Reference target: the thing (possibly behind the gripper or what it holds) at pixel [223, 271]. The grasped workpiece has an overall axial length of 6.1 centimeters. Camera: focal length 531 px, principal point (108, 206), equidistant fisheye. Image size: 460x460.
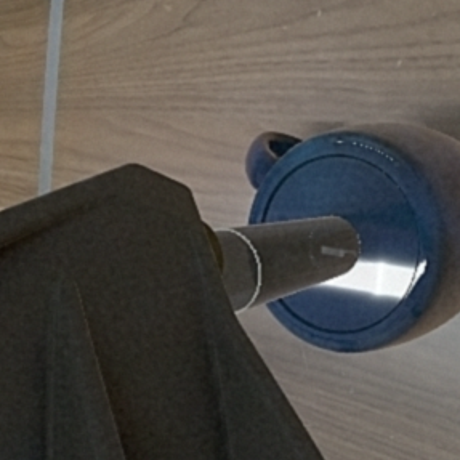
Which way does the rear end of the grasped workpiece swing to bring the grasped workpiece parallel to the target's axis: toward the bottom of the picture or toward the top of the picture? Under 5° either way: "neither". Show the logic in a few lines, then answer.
Leading end at (190, 259)
10 mm back along its center line: (152, 266)
If it were straight, that would be at (152, 265)
The difference has a component of 0.3 px toward the bottom of the picture
At about 5.92 px/mm, that's 0.3 / 5.92 = 0.1 mm
Its rear end leans asin(0.1 / 10) = 1° that way, so its leading end points toward the top of the picture
Final answer: neither
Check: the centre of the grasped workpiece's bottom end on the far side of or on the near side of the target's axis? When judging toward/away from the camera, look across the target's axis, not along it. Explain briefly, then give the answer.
Leading end at (190, 259), target at (223, 271)
Gap along the axis ≈ 17.4 mm
Pushed straight in, it lands at (243, 249)
Its miss has a component of 24.2 px to the near side
Scale that way ≈ 3.83 px/mm
Offset = 24.2 / 3.83 = 6.3 mm
Final answer: near side
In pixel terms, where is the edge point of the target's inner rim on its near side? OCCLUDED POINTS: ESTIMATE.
(257, 265)
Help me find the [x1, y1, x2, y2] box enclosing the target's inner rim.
[191, 230, 258, 312]
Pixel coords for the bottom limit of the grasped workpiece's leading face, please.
(198, 302)
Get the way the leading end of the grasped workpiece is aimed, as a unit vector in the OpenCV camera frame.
[0.75, -0.04, 0.66]
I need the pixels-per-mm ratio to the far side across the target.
3.7
